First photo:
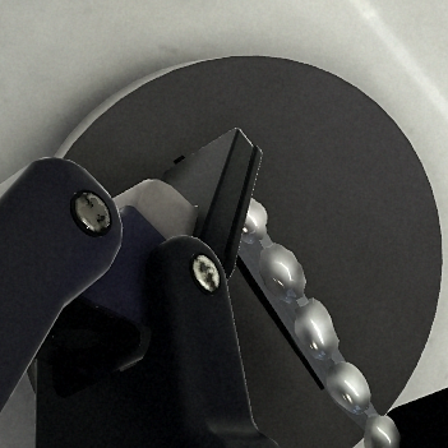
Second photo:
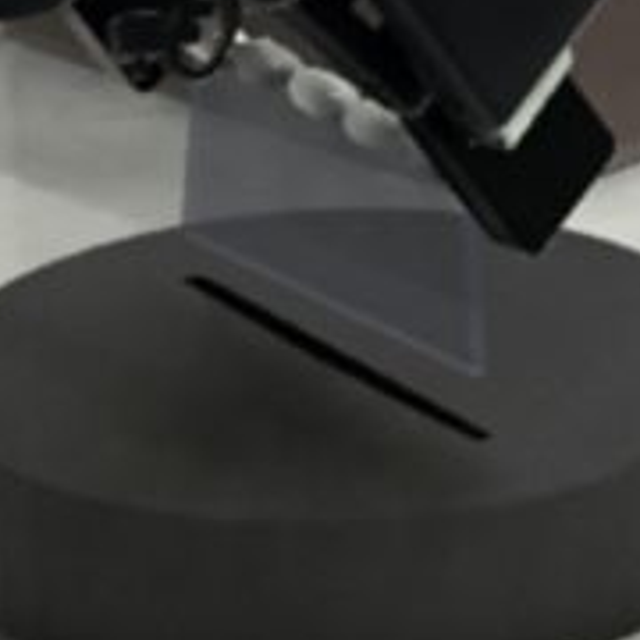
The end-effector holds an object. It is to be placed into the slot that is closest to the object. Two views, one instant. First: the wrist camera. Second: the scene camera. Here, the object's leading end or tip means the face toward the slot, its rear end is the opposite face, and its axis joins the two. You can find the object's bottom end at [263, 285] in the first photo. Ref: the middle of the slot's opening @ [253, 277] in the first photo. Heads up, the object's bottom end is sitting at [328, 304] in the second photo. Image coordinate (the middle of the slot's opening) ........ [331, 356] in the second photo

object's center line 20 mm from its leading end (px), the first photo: [293, 308]
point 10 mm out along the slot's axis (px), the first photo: [266, 289]
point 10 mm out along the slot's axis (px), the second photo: [328, 291]
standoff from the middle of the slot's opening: 8 mm
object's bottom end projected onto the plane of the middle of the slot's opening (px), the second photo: [331, 355]
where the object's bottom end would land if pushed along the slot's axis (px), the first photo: [253, 276]
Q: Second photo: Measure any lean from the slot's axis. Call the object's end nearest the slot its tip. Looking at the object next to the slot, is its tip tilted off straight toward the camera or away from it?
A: Its tip is tilted off toward the camera.
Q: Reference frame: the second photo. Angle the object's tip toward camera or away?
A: away
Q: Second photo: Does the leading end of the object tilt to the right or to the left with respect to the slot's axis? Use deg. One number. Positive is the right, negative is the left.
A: -1
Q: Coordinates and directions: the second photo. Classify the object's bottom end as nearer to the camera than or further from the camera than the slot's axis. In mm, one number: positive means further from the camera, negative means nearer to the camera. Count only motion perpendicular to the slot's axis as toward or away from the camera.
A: 1
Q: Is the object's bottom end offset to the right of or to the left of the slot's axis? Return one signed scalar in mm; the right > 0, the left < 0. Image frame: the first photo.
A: 0
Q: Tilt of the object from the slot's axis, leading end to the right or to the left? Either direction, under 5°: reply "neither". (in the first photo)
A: neither
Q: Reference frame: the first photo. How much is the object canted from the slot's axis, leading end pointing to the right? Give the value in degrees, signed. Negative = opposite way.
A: -1
